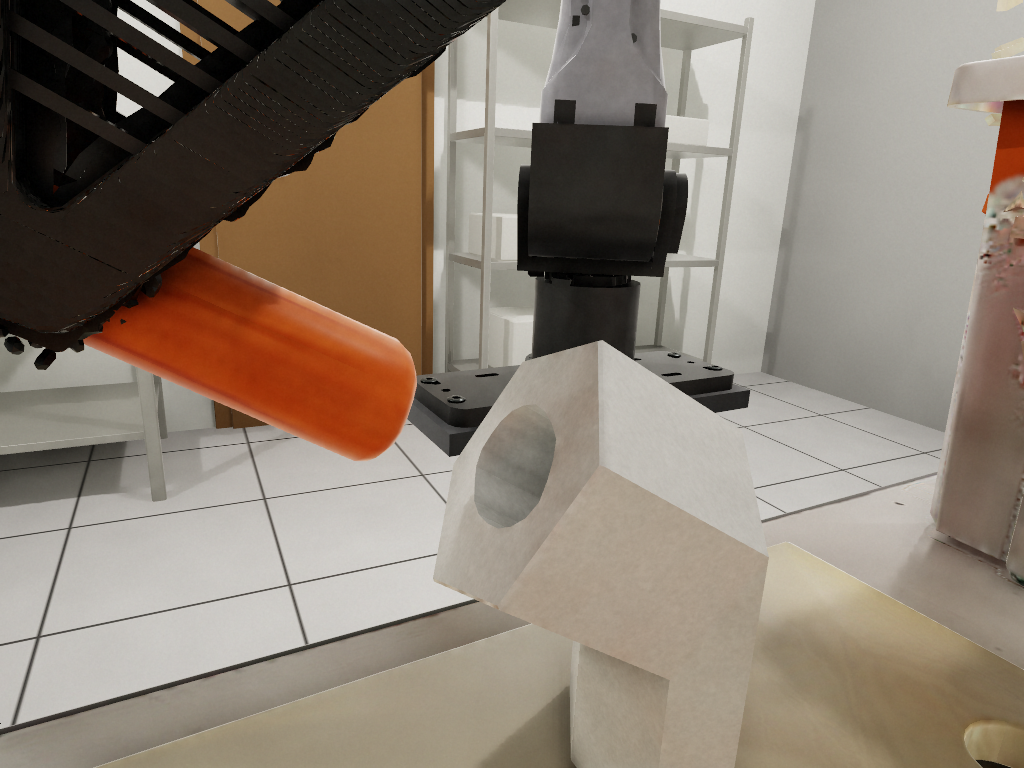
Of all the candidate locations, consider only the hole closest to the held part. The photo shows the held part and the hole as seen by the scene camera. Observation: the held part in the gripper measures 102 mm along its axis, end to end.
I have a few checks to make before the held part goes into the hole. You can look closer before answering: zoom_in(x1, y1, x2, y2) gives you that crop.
zoom_in(90, 150, 690, 750)
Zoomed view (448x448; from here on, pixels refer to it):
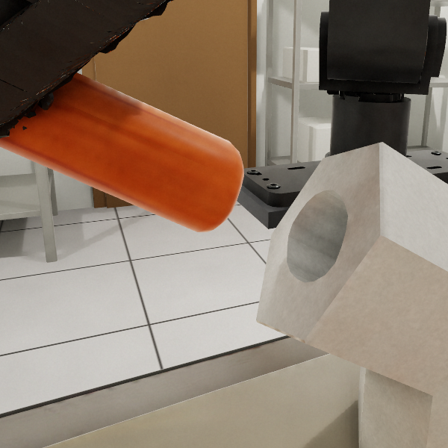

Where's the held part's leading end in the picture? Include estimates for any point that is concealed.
(227, 192)

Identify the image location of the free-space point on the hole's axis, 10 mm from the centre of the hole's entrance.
(279, 216)

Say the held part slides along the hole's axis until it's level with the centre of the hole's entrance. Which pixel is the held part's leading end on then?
(314, 237)

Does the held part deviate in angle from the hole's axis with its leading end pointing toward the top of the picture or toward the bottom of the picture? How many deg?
3.0° up

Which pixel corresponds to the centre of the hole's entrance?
(315, 234)

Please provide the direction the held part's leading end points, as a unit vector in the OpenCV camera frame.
[0.80, 0.41, 0.44]

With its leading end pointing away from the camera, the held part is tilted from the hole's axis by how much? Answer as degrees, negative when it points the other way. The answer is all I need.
3.8

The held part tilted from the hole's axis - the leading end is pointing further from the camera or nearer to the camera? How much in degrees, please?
3.8° further

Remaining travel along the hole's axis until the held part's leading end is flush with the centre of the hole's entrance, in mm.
23 mm
